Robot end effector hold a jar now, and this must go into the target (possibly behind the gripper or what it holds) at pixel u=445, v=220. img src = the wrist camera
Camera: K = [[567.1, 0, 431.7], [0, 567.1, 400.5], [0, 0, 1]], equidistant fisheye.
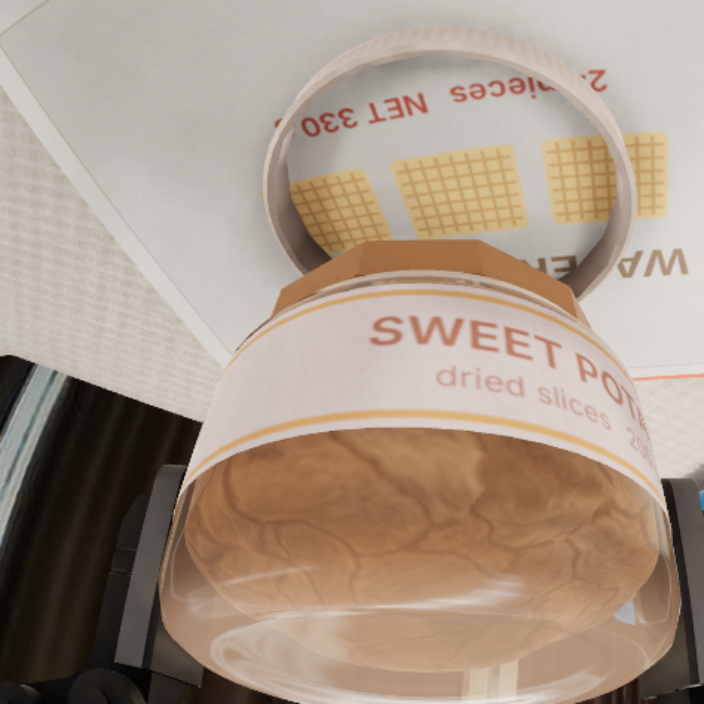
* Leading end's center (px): [428, 385]
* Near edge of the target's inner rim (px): [467, 55]
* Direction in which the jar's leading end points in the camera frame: [0.03, -0.75, 0.66]
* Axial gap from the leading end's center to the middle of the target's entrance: 0.028 m
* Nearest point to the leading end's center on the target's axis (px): [432, 313]
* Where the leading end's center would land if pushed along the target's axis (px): [440, 292]
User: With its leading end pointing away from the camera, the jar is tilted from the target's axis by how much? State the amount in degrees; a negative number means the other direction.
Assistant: 8
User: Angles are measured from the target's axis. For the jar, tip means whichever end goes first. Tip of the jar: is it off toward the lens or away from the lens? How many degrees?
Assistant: Away from the lens, 8°
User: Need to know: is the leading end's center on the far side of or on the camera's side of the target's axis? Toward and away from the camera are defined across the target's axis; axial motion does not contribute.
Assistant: Far side
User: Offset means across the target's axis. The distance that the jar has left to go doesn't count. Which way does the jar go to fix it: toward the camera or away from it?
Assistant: Toward the camera, 23 mm.
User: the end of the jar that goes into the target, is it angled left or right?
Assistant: left
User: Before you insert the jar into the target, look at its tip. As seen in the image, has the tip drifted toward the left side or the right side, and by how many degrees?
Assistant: The left side, 3 degrees
